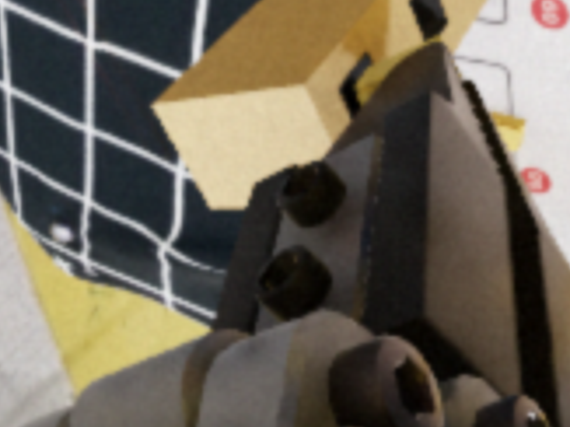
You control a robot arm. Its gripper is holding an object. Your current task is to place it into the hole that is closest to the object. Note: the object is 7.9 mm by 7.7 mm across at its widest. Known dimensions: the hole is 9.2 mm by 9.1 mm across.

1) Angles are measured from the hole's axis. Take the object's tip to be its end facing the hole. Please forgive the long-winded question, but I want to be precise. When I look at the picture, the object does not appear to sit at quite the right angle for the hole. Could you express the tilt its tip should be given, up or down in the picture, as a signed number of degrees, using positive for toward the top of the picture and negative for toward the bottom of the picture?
+14°
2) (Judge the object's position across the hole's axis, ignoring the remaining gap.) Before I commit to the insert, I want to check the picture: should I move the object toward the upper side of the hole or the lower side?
Move it toward the upper side in the picture.
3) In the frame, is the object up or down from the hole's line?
It's down from the line in the frame.
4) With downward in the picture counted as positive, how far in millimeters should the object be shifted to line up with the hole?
-0.8 mm
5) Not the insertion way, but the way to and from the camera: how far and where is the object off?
3.1 mm too close to the camera
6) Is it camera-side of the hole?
Yes.
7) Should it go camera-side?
No.
